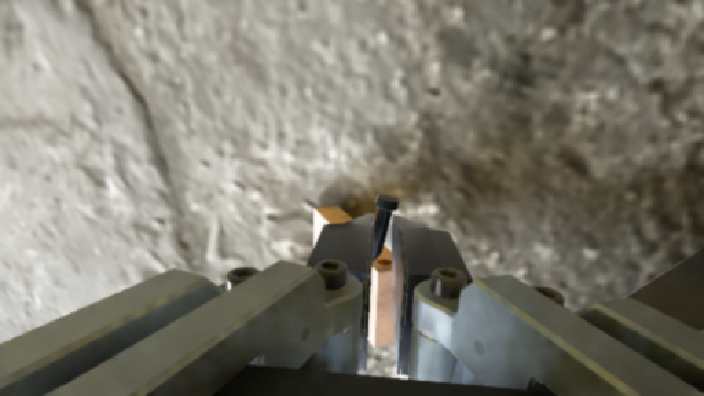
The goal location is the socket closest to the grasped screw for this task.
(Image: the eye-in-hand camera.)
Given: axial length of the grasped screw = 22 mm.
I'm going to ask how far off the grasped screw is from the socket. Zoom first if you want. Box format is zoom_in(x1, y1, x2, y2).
zoom_in(270, 150, 440, 320)
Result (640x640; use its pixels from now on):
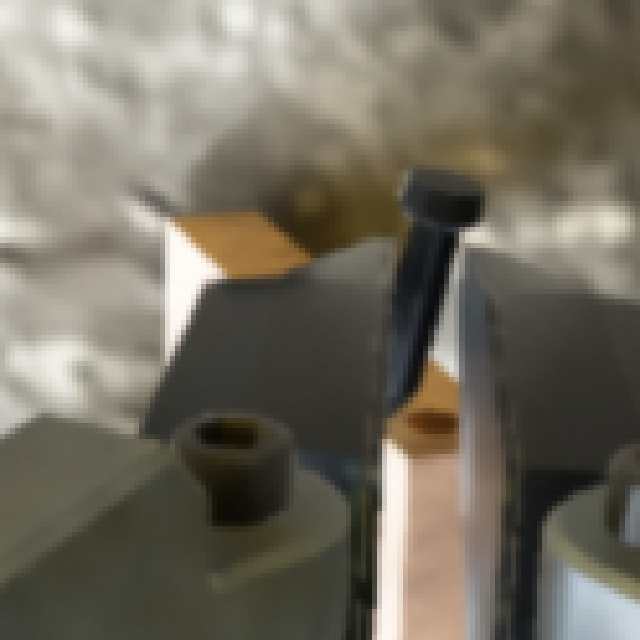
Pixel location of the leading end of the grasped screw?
(386, 415)
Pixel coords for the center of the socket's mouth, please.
(432, 421)
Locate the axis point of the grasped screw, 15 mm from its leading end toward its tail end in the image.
(427, 259)
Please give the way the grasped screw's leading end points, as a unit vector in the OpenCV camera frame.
[-0.21, 0.93, 0.30]
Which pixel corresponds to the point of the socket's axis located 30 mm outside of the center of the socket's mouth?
(449, 113)
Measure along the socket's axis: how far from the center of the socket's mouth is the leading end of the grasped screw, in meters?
0.005 m
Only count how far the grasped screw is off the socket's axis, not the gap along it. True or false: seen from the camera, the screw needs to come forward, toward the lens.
False
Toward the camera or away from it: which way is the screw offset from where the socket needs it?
Toward
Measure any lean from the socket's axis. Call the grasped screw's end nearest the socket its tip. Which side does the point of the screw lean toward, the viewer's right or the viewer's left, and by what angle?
The viewer's left, 10.9°
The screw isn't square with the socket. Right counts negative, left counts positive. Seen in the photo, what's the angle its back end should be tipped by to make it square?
10.9°
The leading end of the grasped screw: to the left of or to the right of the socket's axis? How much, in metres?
left, 0.004 m
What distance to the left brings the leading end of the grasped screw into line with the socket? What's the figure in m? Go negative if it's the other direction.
-0.004
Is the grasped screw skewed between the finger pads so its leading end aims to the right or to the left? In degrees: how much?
left, 10.5°
